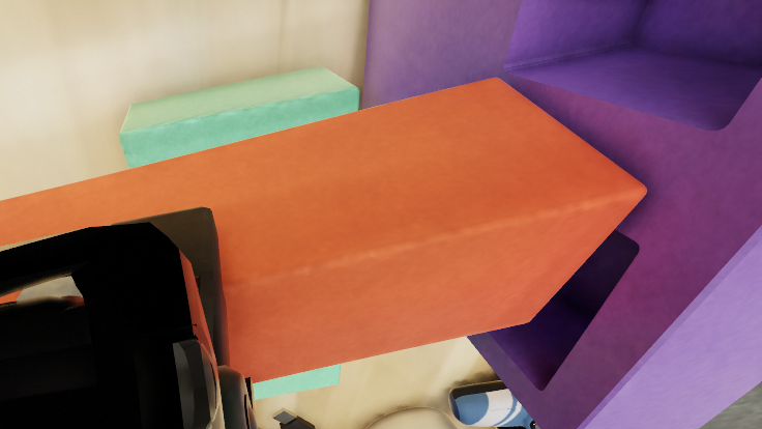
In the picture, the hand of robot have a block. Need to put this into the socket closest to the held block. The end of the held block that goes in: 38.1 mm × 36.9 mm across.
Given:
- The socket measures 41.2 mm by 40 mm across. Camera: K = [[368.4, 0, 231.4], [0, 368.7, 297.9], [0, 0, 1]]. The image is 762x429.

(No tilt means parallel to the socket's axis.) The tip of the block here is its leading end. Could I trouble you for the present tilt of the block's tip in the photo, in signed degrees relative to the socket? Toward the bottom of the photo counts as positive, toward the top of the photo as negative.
-2°

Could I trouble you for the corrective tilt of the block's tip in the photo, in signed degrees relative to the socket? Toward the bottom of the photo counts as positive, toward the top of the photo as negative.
+2°

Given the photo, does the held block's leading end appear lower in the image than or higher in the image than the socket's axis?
higher

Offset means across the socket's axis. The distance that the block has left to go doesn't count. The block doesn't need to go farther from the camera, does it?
Yes, it does.

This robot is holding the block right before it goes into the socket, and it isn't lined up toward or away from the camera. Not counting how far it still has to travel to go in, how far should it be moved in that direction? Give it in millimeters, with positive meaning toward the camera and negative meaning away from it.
-6 mm

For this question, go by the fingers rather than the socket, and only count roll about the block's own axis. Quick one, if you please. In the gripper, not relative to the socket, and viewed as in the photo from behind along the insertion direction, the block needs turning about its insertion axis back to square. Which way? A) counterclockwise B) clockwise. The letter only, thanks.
A

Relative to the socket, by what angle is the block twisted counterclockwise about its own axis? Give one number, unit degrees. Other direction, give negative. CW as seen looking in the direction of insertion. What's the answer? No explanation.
-12
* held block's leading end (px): (516, 204)
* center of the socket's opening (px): (509, 268)
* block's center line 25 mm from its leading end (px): (399, 231)
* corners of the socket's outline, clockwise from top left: (479, 150), (645, 244), (541, 393), (442, 280)
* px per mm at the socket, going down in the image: 4.3
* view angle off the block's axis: 53°
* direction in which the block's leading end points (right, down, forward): [0.97, -0.23, -0.03]
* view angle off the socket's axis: 54°
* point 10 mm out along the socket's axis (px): (466, 276)

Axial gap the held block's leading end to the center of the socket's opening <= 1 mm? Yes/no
yes
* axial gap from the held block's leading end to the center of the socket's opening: 1 mm
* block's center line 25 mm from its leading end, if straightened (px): (398, 227)
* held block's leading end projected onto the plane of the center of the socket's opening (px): (520, 203)
